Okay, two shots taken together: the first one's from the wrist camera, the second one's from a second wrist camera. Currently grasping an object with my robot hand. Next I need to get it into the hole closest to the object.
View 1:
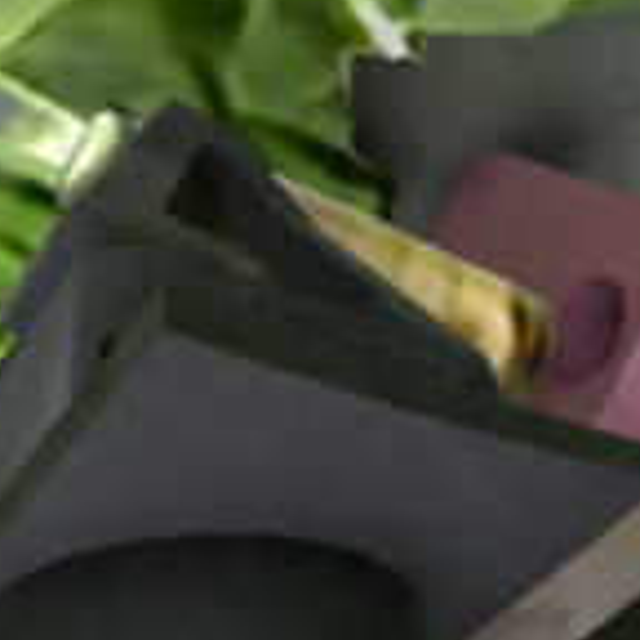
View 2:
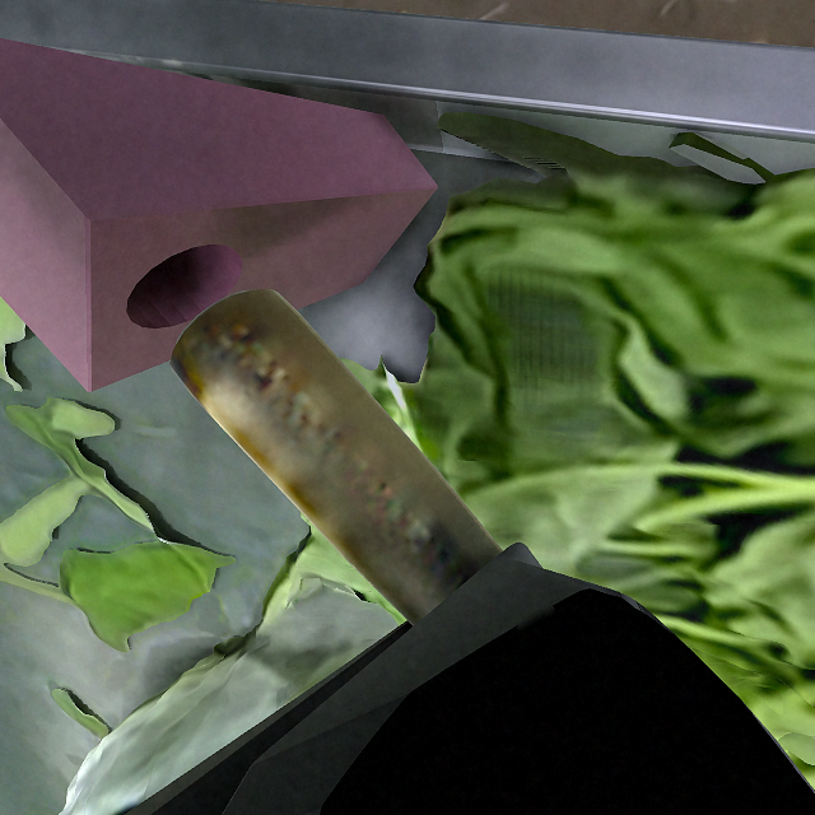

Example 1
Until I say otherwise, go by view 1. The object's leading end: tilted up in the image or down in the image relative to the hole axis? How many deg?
1° up
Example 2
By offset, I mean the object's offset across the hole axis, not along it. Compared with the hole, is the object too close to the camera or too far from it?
Too close
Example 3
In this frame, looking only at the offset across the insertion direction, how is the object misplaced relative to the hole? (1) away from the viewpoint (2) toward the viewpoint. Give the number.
2
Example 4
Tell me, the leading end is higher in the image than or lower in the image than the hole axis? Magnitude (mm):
10.4 mm lower
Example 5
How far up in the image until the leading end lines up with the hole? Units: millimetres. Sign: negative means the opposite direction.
10.4
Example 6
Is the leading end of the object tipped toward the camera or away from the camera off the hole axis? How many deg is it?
1° toward
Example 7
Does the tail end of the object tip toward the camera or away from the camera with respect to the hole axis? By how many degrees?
1° away
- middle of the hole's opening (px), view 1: [584, 331]
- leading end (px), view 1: [523, 356]
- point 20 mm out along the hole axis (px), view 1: [515, 298]
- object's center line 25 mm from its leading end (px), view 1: [427, 313]
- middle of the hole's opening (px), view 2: [190, 289]
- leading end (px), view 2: [222, 325]
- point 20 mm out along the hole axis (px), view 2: [249, 358]
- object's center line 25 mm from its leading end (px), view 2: [308, 419]
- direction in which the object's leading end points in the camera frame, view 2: [-0.65, -0.75, -0.09]
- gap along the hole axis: 15.1 mm
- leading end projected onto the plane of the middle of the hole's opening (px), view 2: [170, 264]
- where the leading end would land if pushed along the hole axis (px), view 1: [576, 379]
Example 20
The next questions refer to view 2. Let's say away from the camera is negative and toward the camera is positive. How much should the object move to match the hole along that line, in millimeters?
-11.6 mm
